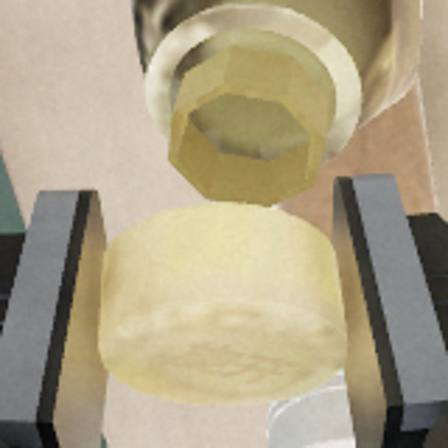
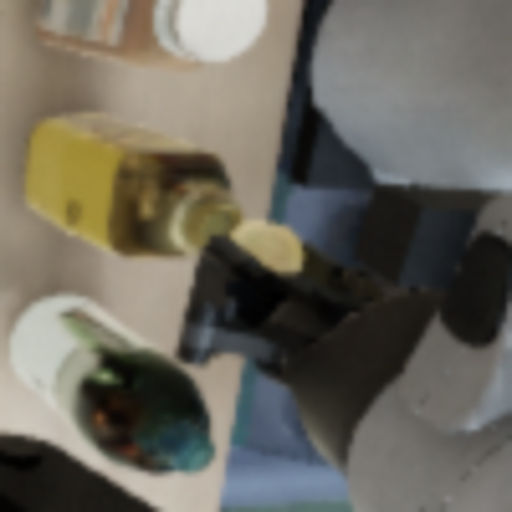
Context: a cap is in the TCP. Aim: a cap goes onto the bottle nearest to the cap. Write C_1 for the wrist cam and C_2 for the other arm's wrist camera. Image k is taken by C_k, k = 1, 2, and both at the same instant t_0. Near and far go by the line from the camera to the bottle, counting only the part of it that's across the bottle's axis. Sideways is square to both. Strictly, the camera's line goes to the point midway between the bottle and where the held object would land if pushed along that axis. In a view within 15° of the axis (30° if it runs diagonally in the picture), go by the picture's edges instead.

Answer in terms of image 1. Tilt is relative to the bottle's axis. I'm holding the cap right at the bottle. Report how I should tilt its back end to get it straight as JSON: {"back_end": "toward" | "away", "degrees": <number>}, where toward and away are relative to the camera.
{"back_end": "toward", "degrees": 11}

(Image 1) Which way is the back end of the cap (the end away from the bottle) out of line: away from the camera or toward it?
Away from the camera

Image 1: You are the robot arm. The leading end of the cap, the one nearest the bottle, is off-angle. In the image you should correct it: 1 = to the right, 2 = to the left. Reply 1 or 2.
1

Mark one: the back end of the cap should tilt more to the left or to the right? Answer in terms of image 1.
left

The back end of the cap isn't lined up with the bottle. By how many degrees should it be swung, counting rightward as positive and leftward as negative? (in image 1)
-10°

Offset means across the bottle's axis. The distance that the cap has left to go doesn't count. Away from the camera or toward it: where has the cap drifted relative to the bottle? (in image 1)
Toward it

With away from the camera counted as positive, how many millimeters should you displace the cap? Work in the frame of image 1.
3 mm

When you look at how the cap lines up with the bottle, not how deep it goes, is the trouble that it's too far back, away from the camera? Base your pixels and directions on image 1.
No
